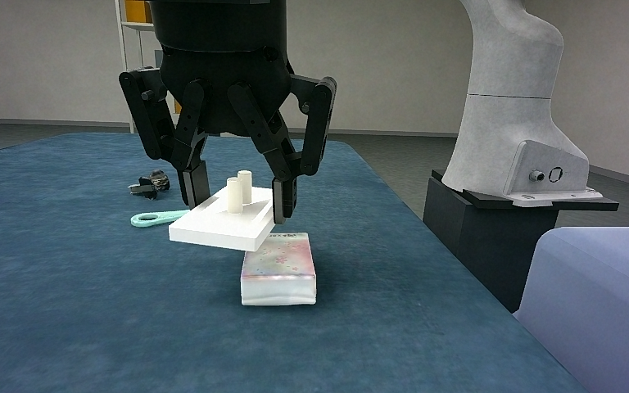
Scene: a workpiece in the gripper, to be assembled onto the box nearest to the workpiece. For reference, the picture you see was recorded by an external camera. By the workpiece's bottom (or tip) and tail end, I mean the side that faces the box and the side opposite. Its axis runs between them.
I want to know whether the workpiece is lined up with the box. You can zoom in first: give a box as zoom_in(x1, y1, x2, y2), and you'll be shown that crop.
zoom_in(140, 110, 390, 360)
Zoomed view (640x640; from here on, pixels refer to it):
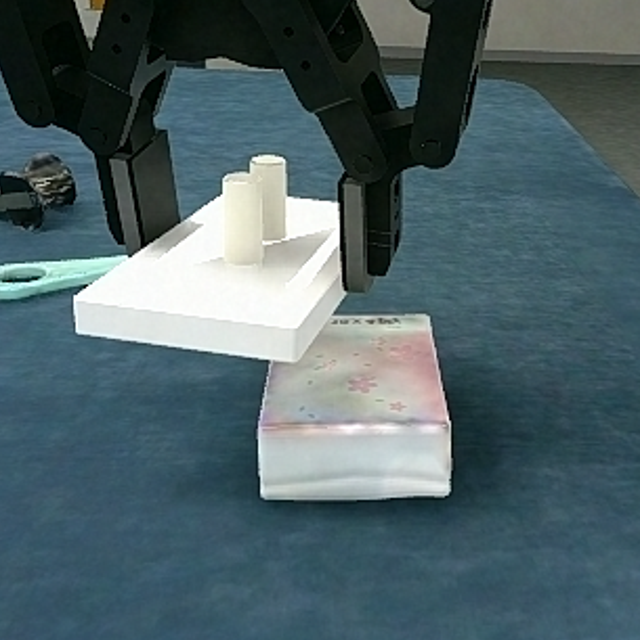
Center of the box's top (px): [353, 361]
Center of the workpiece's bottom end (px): [255, 277]
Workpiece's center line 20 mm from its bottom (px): [255, 214]
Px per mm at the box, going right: 3.3
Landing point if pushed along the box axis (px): [257, 351]
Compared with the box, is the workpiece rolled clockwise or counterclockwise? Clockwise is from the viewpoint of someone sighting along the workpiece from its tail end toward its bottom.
Clockwise
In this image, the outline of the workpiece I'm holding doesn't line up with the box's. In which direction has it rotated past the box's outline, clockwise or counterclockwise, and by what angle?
Clockwise, 16°.
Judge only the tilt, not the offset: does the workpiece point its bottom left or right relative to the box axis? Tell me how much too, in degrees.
1 degree left
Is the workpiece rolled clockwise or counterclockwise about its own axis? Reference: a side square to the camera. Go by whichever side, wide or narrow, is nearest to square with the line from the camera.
Clockwise
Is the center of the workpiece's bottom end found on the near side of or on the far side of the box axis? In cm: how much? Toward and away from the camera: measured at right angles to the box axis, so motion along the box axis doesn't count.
0.90 cm to the far side
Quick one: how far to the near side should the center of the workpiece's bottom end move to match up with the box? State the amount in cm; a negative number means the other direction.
+0.90
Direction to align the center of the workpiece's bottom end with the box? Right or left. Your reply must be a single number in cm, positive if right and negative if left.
+2.91
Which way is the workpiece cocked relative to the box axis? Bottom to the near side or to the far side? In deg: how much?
1 degree to the far side
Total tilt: 1 degree
